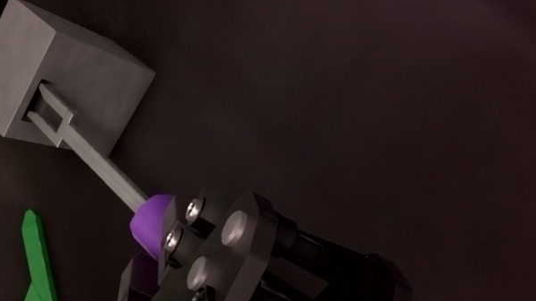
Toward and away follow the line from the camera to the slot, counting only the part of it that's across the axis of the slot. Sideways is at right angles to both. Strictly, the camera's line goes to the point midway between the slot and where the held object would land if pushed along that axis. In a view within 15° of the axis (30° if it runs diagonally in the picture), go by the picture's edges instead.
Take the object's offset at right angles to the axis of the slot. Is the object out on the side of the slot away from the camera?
No
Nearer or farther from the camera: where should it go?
farther
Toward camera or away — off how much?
1.9 mm toward the camera.
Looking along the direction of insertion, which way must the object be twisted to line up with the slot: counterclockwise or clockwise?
clockwise
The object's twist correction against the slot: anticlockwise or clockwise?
The twist correction is clockwise.
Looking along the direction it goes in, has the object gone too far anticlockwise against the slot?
Yes
